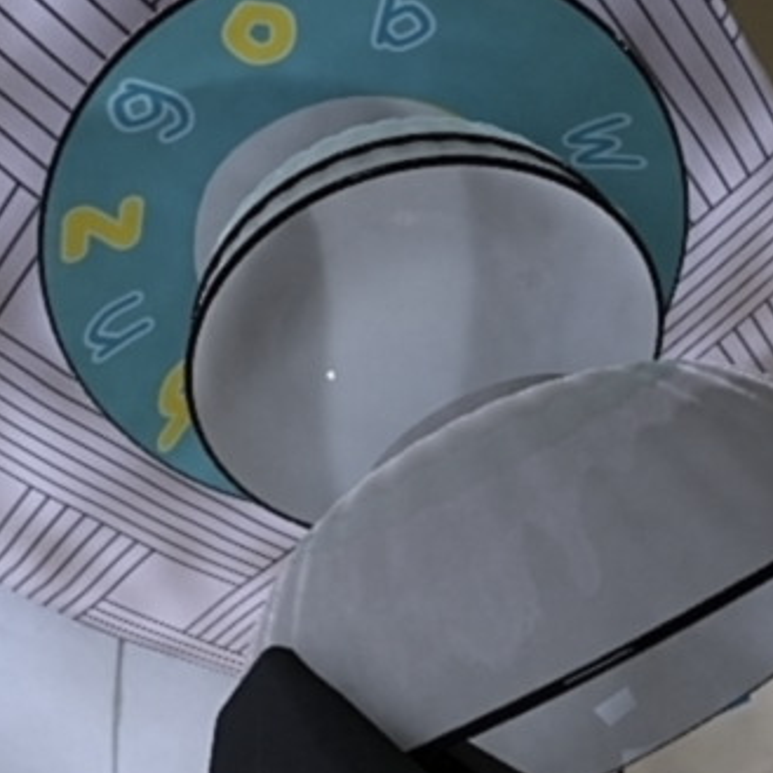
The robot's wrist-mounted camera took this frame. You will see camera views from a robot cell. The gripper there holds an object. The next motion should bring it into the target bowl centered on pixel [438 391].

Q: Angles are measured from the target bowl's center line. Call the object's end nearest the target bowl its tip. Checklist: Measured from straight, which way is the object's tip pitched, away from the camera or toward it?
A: The tip is pitched 7° toward the camera.
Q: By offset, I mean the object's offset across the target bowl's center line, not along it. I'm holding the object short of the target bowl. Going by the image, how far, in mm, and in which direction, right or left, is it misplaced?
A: 5.4 mm, right
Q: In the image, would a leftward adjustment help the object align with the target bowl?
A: Yes
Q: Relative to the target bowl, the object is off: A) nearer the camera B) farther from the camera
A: A
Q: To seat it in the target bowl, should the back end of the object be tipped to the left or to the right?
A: left
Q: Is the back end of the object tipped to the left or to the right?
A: right
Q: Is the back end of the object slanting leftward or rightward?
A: It slants rightward.
